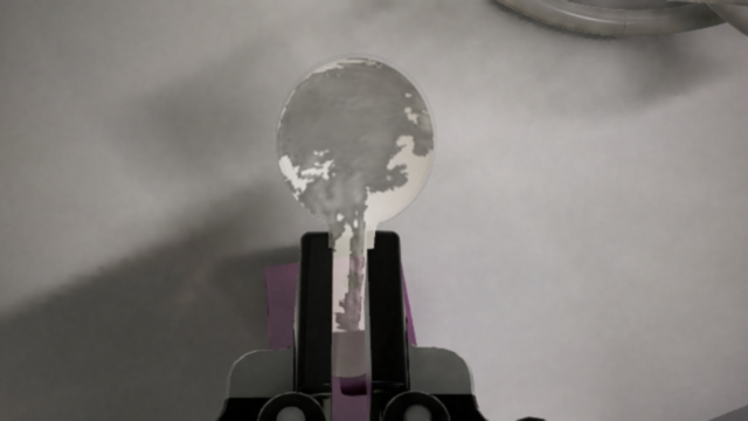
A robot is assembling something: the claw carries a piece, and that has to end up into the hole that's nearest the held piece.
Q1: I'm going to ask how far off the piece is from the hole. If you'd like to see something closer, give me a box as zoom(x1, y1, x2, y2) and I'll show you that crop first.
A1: zoom(270, 251, 440, 421)
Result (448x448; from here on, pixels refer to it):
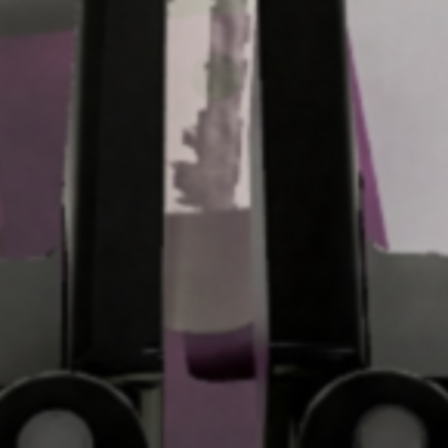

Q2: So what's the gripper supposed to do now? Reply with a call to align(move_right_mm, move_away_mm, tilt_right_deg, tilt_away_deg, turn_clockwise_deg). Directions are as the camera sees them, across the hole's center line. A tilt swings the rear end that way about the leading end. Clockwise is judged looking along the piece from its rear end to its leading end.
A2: align(6.4, -1.4, 1, -6, -9)
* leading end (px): [200, 324]
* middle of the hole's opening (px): [256, 350]
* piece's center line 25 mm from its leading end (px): [205, 221]
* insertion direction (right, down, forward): [-0.06, 0.49, 0.87]
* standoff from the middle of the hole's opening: 2.4 mm
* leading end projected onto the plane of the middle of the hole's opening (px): [199, 330]
